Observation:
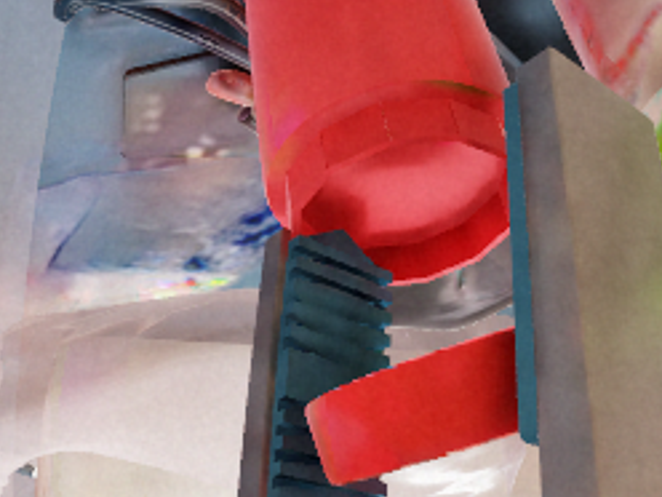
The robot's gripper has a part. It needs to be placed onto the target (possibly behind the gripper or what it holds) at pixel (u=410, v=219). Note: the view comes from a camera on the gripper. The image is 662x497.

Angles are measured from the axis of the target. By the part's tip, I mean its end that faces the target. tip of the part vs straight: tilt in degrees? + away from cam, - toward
-21.2°
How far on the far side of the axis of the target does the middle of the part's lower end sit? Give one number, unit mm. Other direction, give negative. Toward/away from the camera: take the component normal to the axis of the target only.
-7
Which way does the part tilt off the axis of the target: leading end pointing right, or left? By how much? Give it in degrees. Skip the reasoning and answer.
Left, 3.0 degrees
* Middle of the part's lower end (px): (464, 357)
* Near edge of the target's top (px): (389, 140)
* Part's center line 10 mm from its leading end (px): (486, 424)
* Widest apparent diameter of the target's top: 240 px
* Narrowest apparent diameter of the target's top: 142 px
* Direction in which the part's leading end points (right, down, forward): [-0.31, -0.92, 0.24]
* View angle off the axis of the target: 54.1 degrees
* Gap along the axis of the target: 31 mm
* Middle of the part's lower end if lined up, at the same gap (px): (452, 382)
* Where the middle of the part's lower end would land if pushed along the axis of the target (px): (419, 189)
